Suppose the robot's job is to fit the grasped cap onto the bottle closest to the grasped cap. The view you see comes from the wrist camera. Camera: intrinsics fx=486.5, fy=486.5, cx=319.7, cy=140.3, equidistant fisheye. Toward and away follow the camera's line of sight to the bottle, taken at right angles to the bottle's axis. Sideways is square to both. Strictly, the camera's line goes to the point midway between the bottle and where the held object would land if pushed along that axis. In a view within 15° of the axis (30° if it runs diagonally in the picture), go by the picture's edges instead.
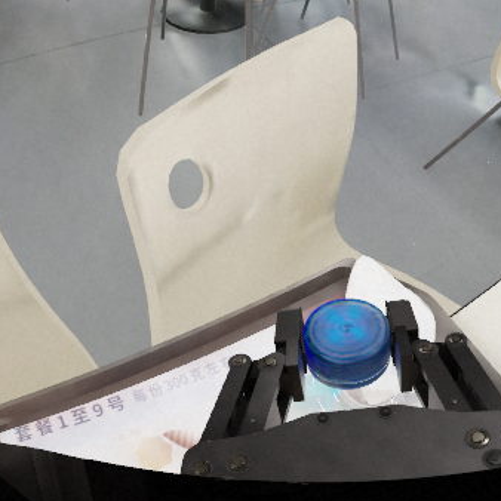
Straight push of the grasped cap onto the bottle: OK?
Not yet. Swing the grasped cap's top 19.6° right and 4.9° towards the camera, pivoting on its lower end. Shift the grasped cap 12.7 mm right and 11.1 mm away from the camera. Then slide it straight on.
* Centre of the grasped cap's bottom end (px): [348, 356]
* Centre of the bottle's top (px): [381, 364]
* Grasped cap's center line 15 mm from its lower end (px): [346, 331]
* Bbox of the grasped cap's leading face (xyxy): [306, 324, 390, 390]
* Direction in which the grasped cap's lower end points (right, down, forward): [0.08, 0.88, 0.47]
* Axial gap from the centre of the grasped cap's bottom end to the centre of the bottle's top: 13.8 mm
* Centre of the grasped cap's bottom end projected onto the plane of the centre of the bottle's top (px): [340, 368]
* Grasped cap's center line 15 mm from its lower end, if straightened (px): [357, 340]
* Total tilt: 20.1°
